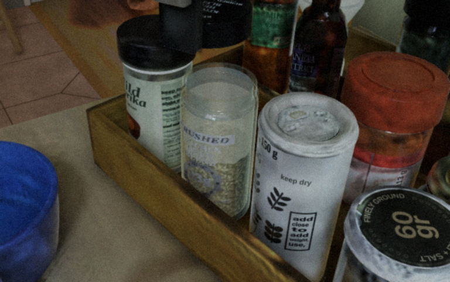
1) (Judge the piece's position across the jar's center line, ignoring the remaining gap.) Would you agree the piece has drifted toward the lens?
No
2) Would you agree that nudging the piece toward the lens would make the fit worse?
No
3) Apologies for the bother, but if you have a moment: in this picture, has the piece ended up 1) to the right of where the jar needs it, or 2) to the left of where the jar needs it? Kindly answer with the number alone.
2
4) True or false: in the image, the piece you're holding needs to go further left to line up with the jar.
False
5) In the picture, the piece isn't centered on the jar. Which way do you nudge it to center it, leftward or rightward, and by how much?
Rightward, 7.6 mm
